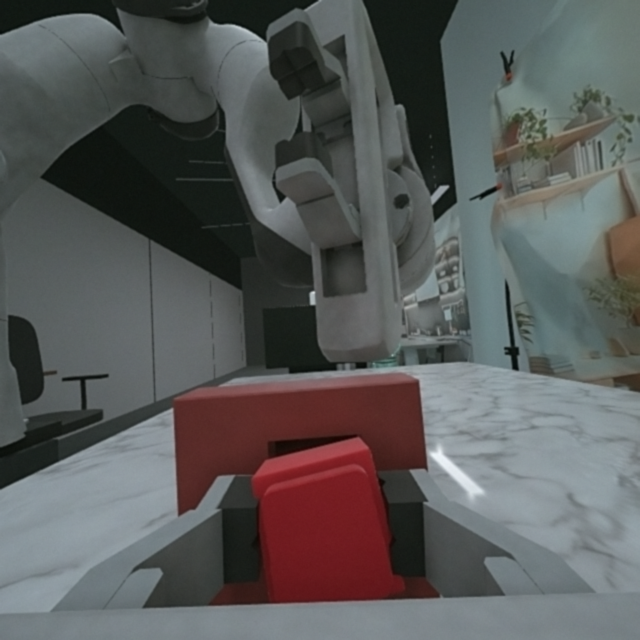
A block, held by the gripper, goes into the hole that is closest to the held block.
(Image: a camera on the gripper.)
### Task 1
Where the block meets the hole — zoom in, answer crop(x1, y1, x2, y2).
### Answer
crop(170, 390, 420, 640)
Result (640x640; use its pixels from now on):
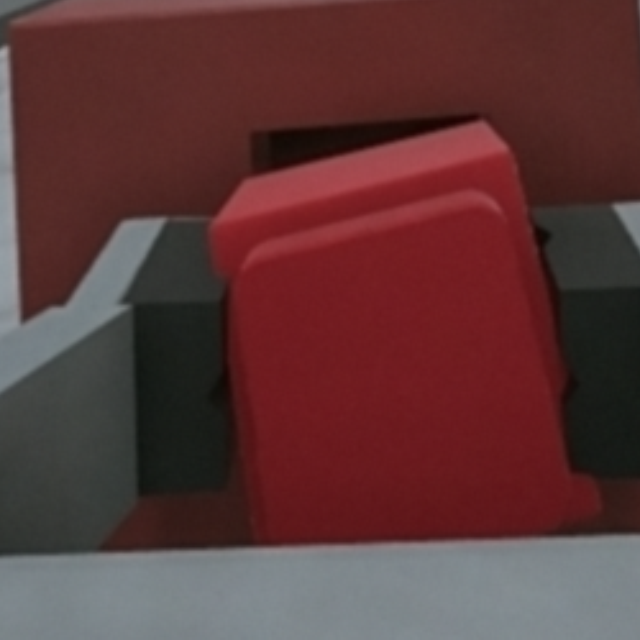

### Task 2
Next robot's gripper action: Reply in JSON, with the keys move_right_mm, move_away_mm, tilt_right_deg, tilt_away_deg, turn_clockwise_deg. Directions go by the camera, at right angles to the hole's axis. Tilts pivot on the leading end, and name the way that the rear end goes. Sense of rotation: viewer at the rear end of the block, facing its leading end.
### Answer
{"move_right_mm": -1.7, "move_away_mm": -1.0, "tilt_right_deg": 0, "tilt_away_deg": 11, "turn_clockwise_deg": 8}

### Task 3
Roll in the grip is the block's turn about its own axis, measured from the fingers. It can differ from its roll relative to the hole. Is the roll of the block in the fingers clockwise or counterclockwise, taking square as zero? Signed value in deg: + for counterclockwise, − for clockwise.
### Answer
11

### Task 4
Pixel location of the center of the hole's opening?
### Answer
(379, 246)

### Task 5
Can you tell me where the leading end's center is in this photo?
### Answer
(393, 286)

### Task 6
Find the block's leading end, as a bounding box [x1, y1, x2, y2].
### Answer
[243, 119, 553, 473]

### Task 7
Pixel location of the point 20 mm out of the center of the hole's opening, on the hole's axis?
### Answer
(378, 352)

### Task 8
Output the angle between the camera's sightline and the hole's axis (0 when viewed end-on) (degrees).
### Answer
28 deg

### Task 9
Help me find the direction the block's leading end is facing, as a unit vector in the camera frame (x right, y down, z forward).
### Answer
[-0.01, 0.25, 0.97]

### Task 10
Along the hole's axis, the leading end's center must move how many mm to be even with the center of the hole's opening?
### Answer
7.0 mm

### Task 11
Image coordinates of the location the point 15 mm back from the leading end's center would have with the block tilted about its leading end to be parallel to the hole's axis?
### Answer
(395, 375)
